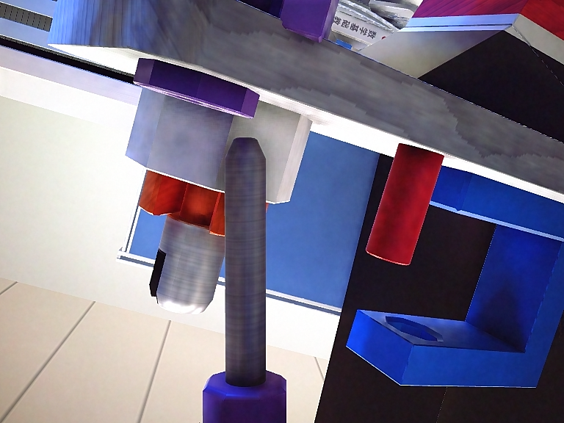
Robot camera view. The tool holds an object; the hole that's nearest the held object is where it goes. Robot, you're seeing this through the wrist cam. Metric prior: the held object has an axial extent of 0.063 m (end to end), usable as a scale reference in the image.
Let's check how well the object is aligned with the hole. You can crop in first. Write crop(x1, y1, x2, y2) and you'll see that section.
crop(120, 30, 440, 350)
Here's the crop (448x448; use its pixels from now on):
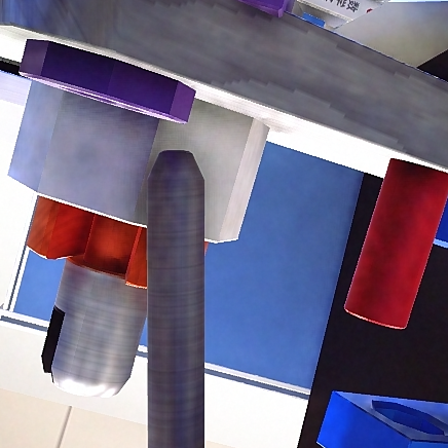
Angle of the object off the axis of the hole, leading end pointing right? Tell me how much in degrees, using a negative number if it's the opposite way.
-15.6
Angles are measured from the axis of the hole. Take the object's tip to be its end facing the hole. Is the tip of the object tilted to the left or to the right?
The tip is tilted to the left.
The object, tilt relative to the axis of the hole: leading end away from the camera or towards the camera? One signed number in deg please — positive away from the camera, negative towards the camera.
5.1
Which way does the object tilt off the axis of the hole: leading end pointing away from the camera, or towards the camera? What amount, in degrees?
5.1 degrees away
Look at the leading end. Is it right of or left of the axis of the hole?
right
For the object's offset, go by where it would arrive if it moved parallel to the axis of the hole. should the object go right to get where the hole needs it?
no
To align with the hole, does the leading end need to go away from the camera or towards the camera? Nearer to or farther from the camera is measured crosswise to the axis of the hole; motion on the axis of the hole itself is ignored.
towards
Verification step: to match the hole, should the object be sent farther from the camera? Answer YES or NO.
NO
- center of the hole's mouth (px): [103, 99]
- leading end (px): [175, 151]
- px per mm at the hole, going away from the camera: 0.5
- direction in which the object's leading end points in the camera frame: [0.00, -1.00, -0.06]
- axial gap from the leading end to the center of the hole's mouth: 3.3 mm
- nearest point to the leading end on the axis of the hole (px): [96, 128]
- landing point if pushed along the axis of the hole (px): [183, 124]
